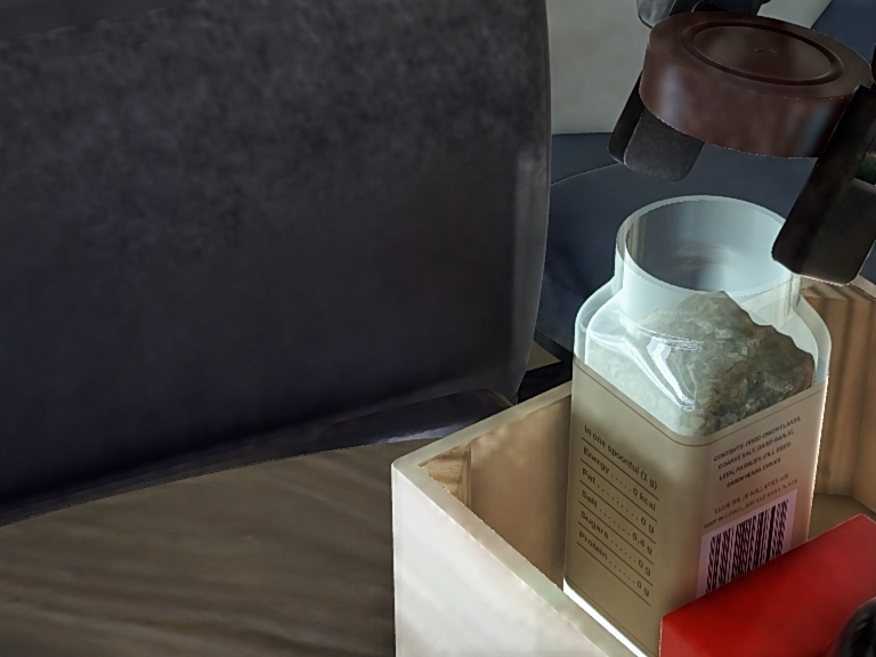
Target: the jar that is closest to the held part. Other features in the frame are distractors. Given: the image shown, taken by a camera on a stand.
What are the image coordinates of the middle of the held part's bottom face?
[749, 110]

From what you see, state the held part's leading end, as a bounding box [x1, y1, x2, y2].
[639, 66, 860, 158]

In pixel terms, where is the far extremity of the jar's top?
[715, 195]

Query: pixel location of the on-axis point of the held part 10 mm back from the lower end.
[760, 63]

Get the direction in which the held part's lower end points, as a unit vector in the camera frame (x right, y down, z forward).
[-0.14, 0.87, 0.48]

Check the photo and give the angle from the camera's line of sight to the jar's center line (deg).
57.3

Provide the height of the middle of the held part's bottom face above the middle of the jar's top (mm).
30.8

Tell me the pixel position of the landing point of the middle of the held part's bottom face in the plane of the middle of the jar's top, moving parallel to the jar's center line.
[736, 241]

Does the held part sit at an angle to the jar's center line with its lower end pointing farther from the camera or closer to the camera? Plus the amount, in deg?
7.7 degrees closer

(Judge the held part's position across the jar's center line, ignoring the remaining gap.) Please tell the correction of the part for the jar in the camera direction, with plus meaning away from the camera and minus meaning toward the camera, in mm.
-1.9 mm

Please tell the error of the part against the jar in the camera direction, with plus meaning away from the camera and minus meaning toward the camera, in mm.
+1.9 mm
